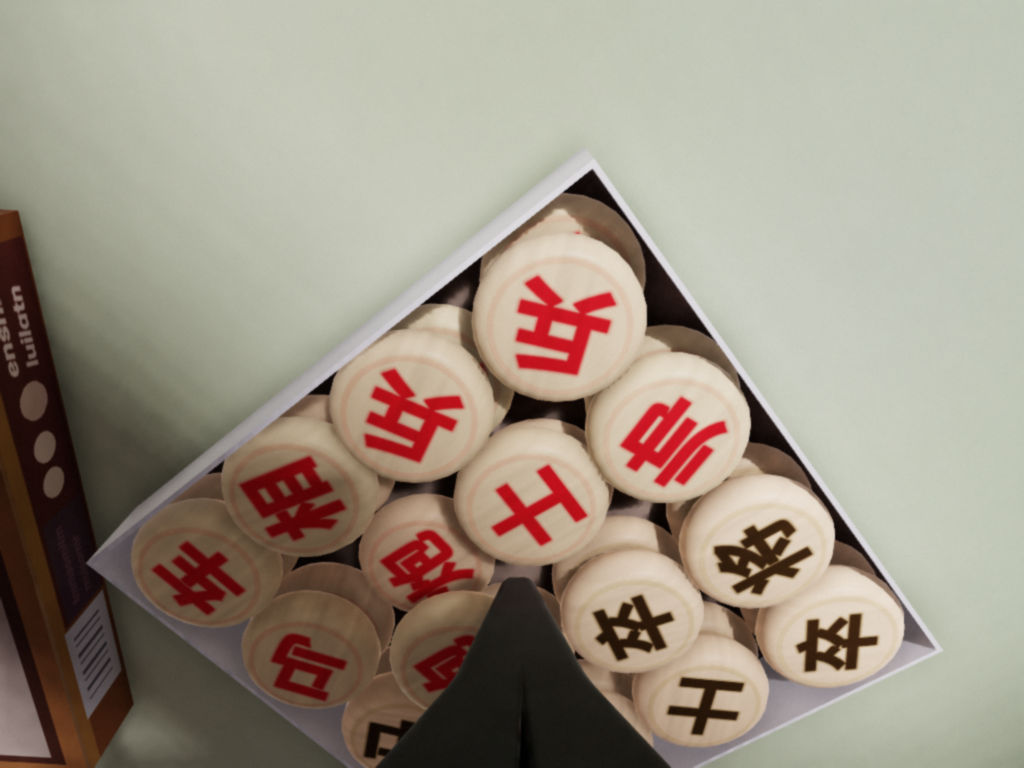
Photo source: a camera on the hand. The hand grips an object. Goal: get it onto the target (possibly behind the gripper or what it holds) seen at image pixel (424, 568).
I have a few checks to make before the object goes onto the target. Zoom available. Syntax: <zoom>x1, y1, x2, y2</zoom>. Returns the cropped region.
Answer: <zoom>280, 378, 670, 768</zoom>
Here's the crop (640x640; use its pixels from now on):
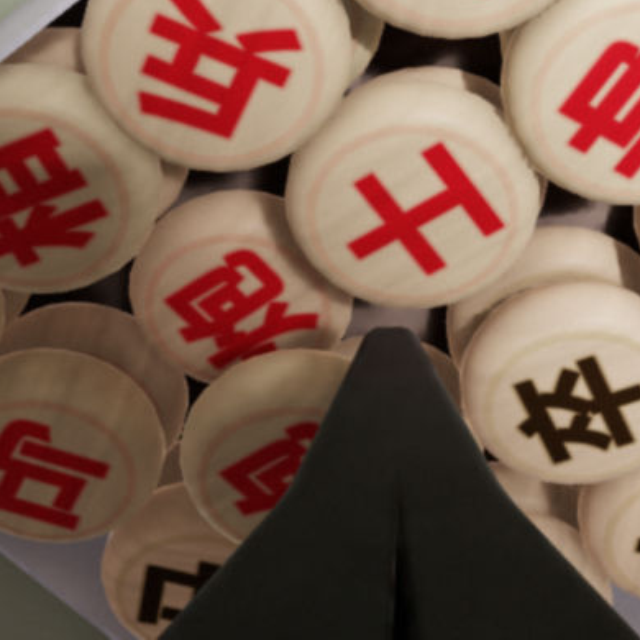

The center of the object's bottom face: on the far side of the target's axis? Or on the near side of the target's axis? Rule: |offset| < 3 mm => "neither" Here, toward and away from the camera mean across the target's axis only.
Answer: far side

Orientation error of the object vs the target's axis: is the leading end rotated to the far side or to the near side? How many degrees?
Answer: 1° to the near side

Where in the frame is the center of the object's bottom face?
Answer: (306, 427)

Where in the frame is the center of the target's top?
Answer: (237, 313)

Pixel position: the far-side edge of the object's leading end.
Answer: (292, 507)

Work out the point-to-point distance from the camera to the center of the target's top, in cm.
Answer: 13.6 cm

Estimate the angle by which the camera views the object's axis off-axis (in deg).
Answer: 46

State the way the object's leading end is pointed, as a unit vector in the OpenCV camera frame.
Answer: [0.02, -0.42, 0.91]

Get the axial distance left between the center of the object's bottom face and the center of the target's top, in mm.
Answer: 8.7

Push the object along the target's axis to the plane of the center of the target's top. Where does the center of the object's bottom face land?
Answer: (311, 373)

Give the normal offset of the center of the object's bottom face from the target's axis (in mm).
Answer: 12.3
